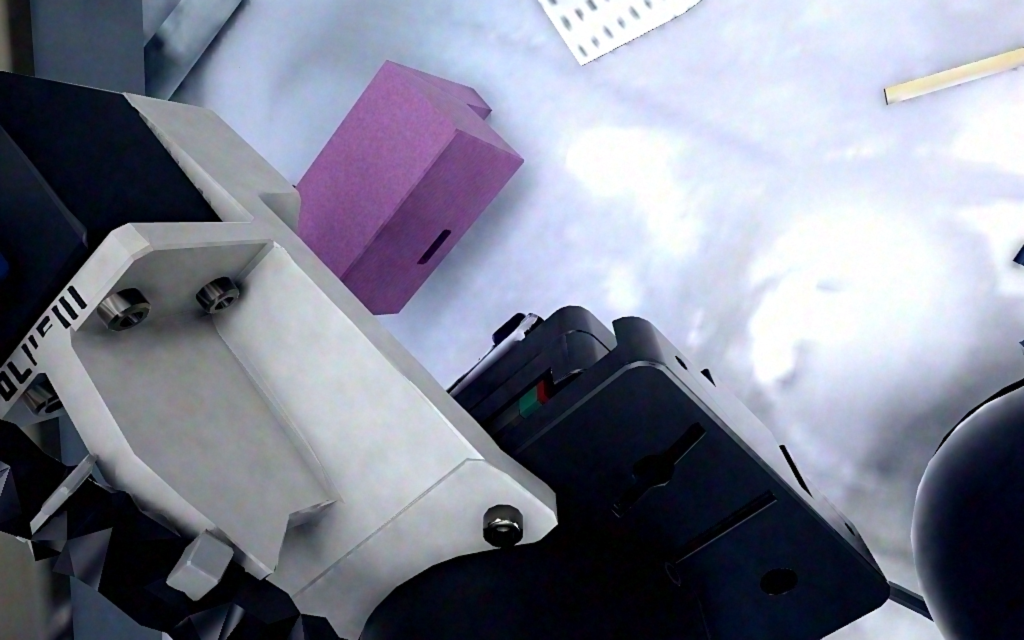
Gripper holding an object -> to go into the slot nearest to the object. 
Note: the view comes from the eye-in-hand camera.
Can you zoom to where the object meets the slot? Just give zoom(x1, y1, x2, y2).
zoom(370, 200, 560, 390)
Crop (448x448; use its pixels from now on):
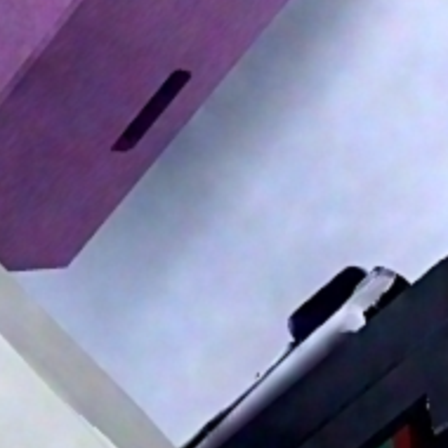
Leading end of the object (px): (322, 291)
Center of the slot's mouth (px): (152, 111)
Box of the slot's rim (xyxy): [107, 68, 195, 152]
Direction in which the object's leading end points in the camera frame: [-0.54, -0.78, 0.31]
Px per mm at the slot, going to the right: 7.6
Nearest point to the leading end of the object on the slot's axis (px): (325, 294)
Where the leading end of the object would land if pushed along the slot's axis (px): (147, 106)
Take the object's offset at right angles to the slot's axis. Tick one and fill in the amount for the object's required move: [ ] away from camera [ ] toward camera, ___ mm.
Away from camera, 2 mm
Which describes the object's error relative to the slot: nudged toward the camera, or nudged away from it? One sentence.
It's nudged toward the camera.
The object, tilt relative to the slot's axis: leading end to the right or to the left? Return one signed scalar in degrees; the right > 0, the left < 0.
9
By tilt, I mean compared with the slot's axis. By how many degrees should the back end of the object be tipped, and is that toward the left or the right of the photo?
9°, toward the right.
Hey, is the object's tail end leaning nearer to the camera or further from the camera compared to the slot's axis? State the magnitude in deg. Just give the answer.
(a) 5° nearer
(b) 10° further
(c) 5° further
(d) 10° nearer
a
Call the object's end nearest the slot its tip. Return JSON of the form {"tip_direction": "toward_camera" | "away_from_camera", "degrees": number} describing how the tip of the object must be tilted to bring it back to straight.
{"tip_direction": "toward_camera", "degrees": 5}
